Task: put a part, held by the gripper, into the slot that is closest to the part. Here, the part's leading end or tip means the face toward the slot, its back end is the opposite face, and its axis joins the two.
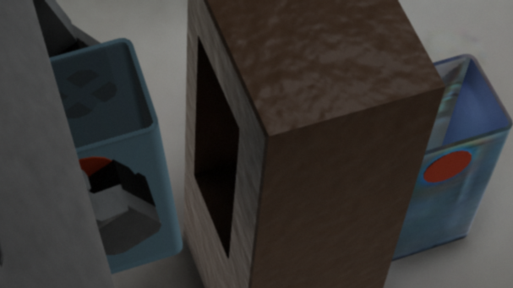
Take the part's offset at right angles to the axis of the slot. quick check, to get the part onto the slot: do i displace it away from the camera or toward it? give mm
toward the camera, 2.8 mm

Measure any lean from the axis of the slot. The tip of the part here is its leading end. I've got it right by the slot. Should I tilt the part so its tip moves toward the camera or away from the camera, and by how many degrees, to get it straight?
Tip away from the camera, 6.5°

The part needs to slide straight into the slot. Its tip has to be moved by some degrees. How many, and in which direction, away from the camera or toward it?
6.5 degrees, away from the camera.

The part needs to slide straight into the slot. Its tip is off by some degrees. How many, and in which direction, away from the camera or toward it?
6.5 degrees, toward the camera.

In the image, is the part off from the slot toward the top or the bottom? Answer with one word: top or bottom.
top

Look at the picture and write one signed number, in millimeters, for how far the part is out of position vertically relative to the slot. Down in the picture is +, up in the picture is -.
-5.2 mm

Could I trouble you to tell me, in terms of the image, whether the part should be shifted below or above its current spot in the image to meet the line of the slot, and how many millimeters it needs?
Below, 5.2 mm
